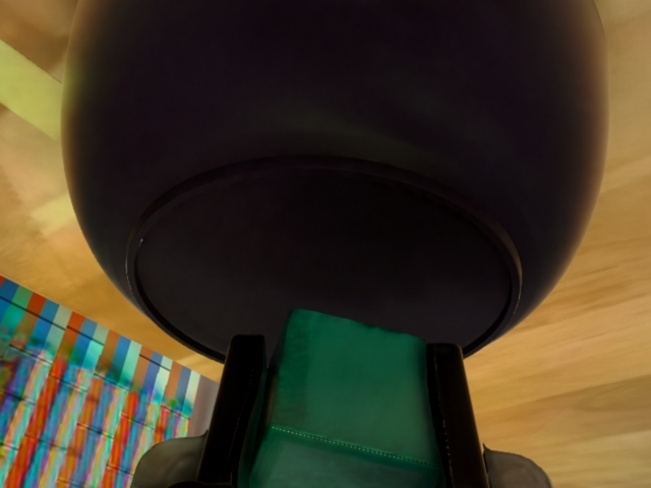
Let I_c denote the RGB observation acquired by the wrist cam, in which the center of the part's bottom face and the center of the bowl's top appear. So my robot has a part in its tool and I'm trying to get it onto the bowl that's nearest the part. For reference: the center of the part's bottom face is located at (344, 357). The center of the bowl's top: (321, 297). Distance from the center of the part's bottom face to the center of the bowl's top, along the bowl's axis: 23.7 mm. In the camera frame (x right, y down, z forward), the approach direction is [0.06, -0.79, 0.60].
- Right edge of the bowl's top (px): (505, 308)
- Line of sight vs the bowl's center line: 57.7 degrees
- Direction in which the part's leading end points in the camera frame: [0.06, -0.57, 0.82]
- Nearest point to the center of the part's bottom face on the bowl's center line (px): (315, 377)
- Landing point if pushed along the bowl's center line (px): (348, 274)

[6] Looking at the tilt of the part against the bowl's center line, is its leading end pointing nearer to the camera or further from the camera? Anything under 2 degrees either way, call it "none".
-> Further

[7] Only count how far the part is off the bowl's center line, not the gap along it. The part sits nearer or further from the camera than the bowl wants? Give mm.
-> Nearer, 11.8 mm.

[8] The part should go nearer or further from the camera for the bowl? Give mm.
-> Further, 11.8 mm.

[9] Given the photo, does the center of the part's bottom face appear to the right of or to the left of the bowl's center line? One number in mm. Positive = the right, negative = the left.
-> 6.7

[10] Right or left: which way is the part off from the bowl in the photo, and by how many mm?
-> Right, 6.7 mm

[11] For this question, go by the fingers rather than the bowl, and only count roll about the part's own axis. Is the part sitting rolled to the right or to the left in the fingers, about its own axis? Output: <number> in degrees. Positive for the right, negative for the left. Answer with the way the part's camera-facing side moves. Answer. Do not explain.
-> 15.8
